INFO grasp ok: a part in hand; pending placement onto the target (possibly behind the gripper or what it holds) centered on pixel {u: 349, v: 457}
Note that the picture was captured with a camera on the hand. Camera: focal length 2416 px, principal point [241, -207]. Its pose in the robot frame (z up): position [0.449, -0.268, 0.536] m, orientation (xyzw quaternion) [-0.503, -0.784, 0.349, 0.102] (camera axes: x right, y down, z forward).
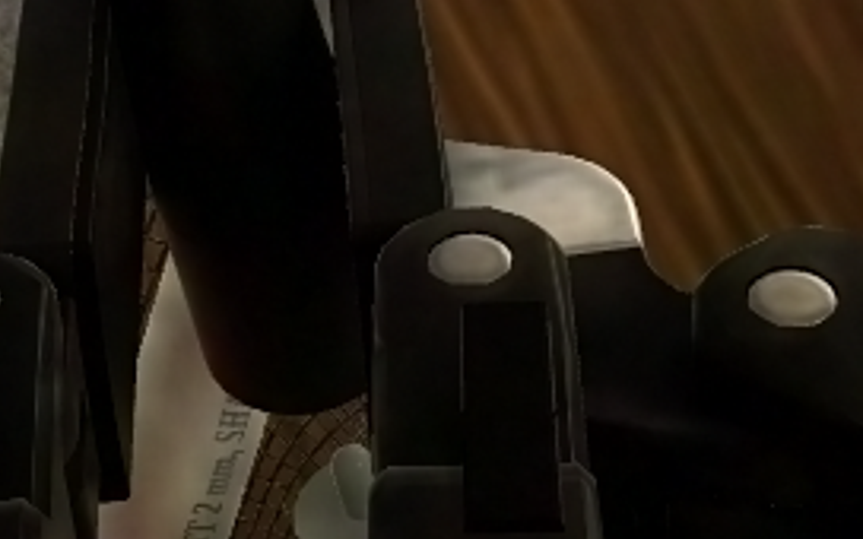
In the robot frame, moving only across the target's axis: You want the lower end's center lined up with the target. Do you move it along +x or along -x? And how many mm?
+x, 0.2 mm
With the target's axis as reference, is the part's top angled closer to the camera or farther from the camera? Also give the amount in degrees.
farther, 9°
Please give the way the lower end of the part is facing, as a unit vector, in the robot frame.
[0.13, 0.10, -0.99]
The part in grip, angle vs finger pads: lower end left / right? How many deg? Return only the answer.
right, 6°
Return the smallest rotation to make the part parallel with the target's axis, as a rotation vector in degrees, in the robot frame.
[-6, 8, 0]
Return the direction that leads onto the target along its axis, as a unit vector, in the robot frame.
[0.00, 0.00, -1.00]
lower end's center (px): [306, 327]
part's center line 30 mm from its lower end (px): [234, 92]
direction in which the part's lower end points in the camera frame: [0.21, 0.76, 0.61]
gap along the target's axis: 24.9 mm
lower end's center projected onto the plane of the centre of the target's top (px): [351, 456]
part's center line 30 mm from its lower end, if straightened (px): [241, 140]
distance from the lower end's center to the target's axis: 0.2 mm
